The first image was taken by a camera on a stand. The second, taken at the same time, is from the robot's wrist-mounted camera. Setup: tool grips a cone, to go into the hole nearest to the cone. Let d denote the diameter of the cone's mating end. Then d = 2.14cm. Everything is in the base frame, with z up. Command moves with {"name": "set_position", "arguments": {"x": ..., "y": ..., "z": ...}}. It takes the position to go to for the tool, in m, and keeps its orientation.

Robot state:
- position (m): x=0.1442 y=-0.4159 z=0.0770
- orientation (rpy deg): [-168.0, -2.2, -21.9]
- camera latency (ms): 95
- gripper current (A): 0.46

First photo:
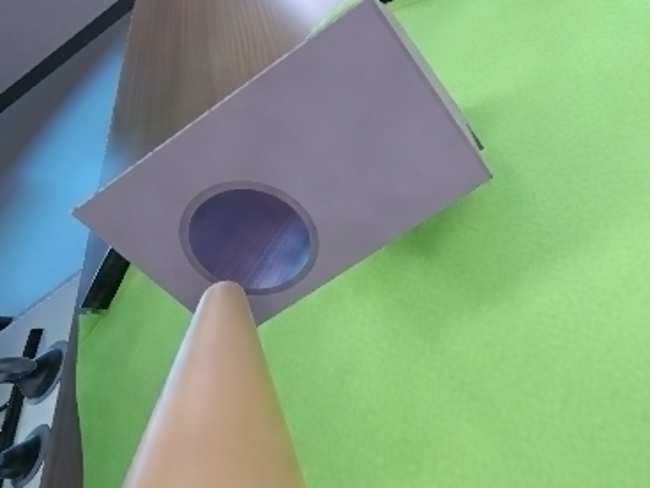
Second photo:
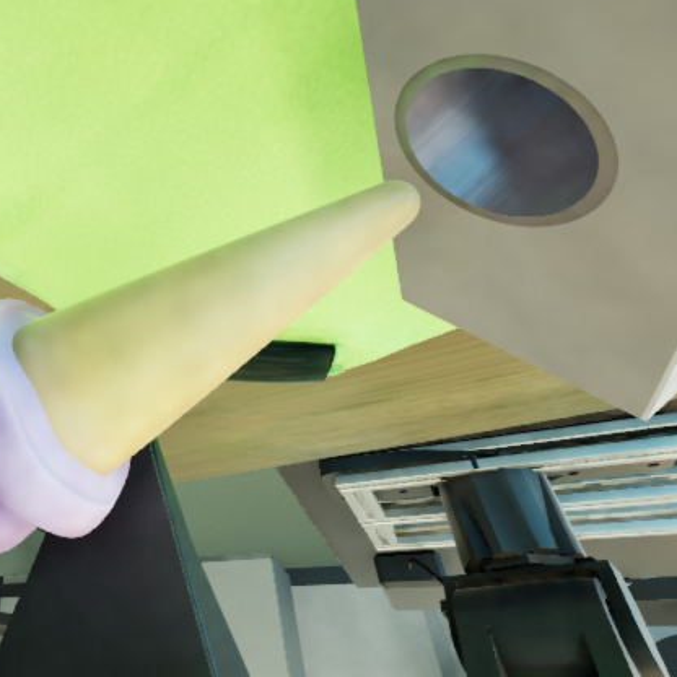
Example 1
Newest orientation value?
[-168.0, -2.2, -21.9]
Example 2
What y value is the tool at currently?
-0.4159 m
